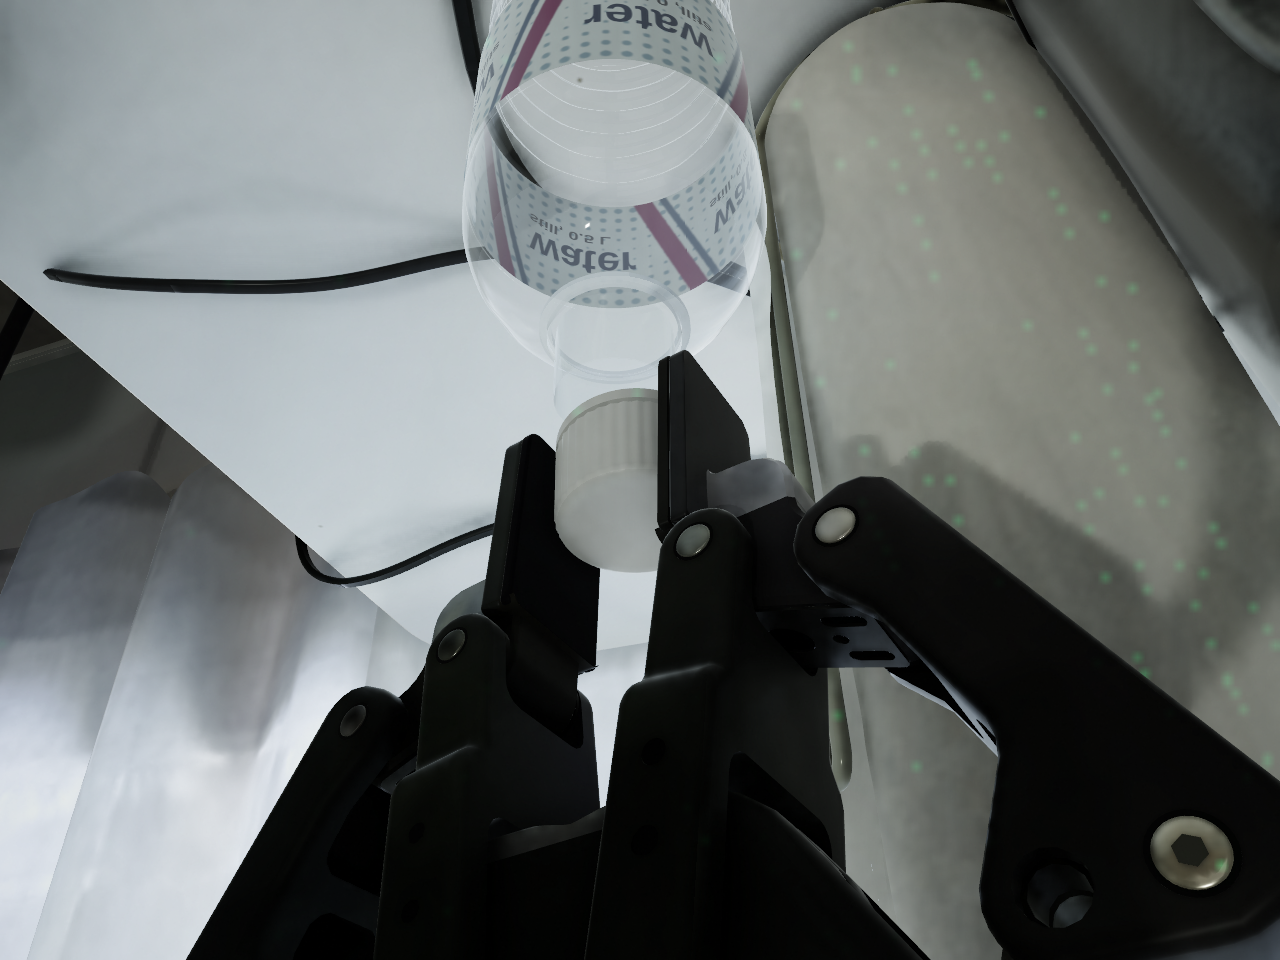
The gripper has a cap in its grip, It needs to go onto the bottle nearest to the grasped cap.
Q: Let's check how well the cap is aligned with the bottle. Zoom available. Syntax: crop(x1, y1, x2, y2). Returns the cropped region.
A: crop(480, 330, 760, 610)
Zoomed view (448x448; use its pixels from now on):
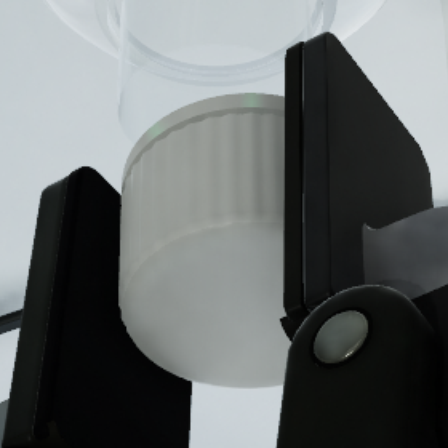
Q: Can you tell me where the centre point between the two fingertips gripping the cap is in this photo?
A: (236, 169)
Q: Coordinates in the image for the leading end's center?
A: (247, 187)
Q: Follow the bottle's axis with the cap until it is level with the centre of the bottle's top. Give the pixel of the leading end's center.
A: (246, 127)
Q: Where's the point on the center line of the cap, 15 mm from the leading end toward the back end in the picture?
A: (251, 290)
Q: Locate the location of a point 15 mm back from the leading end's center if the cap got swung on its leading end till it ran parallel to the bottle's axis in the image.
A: (250, 301)
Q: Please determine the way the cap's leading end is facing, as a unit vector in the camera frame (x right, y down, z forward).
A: [-0.03, -0.73, 0.69]
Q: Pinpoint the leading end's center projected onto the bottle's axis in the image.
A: (216, 174)
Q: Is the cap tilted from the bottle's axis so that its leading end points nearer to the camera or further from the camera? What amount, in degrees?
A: further, 7°
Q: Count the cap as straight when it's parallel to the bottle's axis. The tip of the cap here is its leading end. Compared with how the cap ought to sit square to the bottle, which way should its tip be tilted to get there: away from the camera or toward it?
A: Toward it
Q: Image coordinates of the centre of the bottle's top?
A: (215, 113)
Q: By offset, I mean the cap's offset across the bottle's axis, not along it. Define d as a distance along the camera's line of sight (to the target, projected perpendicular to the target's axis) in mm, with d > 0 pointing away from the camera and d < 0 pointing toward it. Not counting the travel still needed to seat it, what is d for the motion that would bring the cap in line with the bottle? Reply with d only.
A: -2.4
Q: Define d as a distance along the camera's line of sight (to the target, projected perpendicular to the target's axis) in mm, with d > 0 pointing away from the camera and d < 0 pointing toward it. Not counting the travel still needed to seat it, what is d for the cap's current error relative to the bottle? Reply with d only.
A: 2.4
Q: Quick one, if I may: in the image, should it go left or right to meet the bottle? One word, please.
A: left
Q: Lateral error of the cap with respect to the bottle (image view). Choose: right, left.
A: Right
